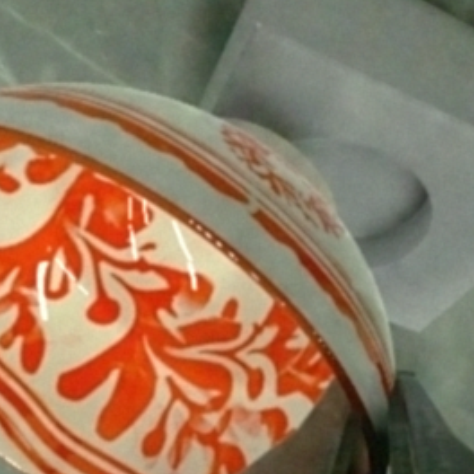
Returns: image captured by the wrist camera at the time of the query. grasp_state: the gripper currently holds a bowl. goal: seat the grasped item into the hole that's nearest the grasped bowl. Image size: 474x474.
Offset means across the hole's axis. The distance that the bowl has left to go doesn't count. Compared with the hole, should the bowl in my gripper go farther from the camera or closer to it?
It should go farther from the camera.

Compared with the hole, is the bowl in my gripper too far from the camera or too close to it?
It's too close to the camera.

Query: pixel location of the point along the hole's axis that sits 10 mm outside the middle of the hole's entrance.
(328, 240)

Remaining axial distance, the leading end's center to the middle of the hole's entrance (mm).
9 mm

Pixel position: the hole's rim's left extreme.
(231, 194)

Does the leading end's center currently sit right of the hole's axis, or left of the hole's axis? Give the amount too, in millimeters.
21 mm left

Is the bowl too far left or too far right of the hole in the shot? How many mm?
Left, 21 mm

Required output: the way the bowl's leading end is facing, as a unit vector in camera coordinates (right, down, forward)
[0.34, -0.62, 0.71]

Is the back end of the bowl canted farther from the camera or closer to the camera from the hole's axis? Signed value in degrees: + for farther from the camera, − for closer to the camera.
-7.8

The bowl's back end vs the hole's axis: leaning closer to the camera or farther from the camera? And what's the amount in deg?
7.8° closer

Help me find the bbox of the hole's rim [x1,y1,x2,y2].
[232, 138, 432, 271]

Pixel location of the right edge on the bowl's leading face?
(339, 237)

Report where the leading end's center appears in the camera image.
(252, 201)

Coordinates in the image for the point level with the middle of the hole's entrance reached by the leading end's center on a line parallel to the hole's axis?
(257, 176)

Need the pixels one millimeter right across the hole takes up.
3.7

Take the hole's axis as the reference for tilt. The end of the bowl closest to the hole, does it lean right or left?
It leans right.

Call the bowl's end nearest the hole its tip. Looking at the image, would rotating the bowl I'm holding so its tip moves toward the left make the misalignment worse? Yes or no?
No
